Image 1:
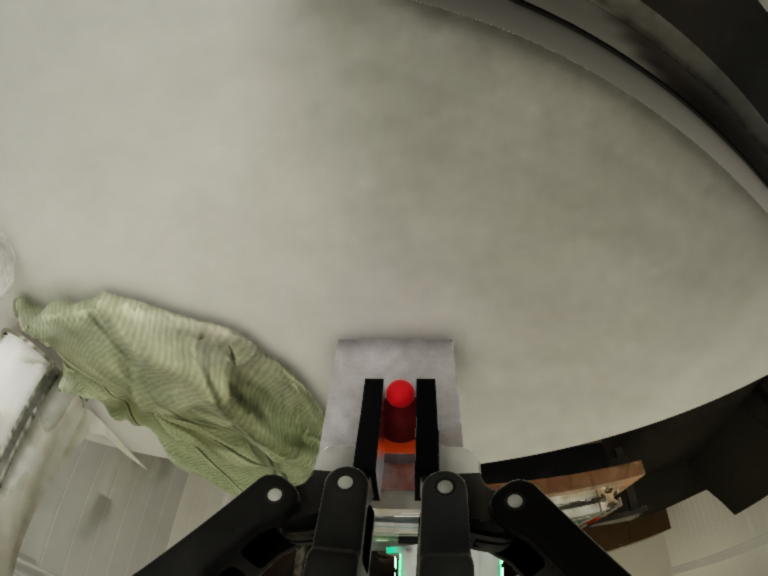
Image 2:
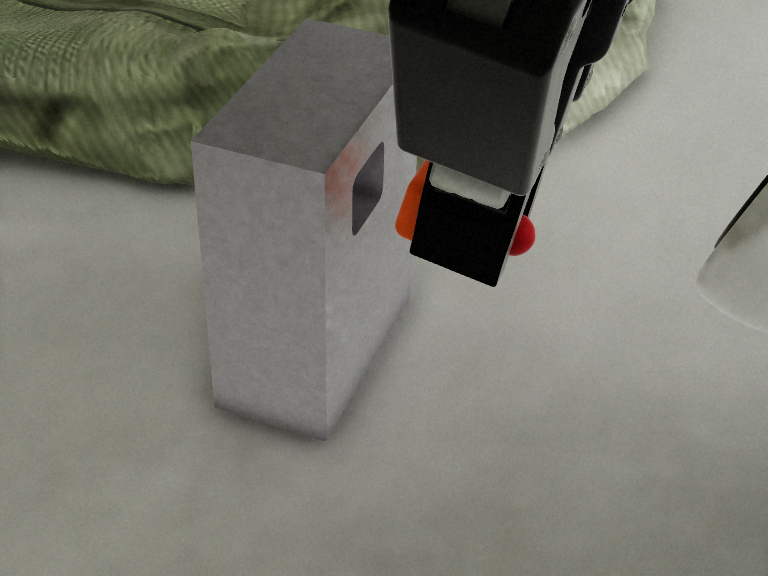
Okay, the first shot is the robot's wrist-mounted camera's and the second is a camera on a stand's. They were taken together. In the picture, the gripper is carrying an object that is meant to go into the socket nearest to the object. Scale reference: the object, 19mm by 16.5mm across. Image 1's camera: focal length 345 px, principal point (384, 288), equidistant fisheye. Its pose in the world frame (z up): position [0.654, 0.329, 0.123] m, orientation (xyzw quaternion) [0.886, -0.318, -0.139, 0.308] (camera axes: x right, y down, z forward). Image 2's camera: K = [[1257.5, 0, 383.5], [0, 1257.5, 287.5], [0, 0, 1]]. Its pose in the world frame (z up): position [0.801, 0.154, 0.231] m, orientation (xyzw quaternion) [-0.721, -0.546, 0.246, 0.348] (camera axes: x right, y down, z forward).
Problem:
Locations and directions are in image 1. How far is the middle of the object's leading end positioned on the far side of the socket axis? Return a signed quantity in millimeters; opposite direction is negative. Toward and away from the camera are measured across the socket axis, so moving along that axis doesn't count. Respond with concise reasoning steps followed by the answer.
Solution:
Image 1: leading end at (401, 440), socket at (401, 445)
Image 2: leading end at (411, 188), socket at (368, 188)
Let g be the gap along the axis, d the offset away from image 1's camera, and s the offset to the right in image 1
s ≈ -0.3 mm
In image 1 it looks 1.9 mm out along the axis: 0.42 g + 0.91 d = 1.9
In image 2 it looks 9.7 mm out along the axis: 0.95 g + 0.19 d - 0.23 s = 9.7
Solving: g = 10.7 mm, d = -2.9 mm
Answer: -2.9
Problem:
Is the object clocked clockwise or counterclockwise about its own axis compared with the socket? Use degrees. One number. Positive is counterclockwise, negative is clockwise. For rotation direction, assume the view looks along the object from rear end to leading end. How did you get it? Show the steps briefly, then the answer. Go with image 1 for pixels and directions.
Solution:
Across its leading end, its midline runs from (378, 439) to (424, 440)
Matched to the socket, that would run from (378, 440) to (424, 440)
So it's rolled about 1° clockwise
Answer: -1
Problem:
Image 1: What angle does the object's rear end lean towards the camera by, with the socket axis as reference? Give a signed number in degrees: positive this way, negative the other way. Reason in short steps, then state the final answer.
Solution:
Leading end at (401, 440)
30 mm back along its center line: (400, 384)
If it were straight, that would be at (400, 400)
The difference has a component of 17.6 px away from the camera
At about 2.52 px/mm, that's 17.6 / 2.52 = 7.0 mm
Its rear end leans asin(7.0 / 30) = 13° that way, so its leading end points towards the camera
Answer: -13
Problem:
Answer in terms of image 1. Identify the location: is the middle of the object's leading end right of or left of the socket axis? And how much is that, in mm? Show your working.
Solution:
Leading end at (401, 440), socket at (401, 445)
Gap along the axis ≈ 10.6 mm
Pushed straight in, it lands at (401, 450)
Its miss has a component of 0.7 px left
Scale that way ≈ 2.4 px/mm
Offset = 0.7 / 2.4 = 0.3 mm
Answer: 0.3 mm left
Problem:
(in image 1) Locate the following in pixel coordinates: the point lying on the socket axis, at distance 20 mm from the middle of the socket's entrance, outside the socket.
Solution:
(401, 423)
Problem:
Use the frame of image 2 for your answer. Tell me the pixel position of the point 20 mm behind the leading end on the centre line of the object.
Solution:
(490, 224)
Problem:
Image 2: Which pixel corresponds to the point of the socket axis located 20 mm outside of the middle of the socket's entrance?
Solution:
(448, 208)
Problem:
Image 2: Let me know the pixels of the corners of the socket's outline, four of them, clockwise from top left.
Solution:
(384, 136), (382, 195), (351, 241), (352, 180)
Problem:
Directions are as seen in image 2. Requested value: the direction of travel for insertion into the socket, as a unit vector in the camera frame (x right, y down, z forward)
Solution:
[-0.93, -0.25, 0.27]
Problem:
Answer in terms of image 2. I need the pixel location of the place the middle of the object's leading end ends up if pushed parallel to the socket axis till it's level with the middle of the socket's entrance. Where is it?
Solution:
(368, 177)
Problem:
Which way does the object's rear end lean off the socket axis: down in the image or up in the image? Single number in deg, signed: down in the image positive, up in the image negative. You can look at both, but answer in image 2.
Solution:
10
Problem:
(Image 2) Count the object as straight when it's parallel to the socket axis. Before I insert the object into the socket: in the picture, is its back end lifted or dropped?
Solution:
Dropped
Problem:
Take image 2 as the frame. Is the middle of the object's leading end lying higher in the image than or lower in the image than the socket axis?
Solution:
Higher
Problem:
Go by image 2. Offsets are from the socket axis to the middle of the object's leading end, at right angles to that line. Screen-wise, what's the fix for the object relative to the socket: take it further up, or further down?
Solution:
Take it further down on the screen.
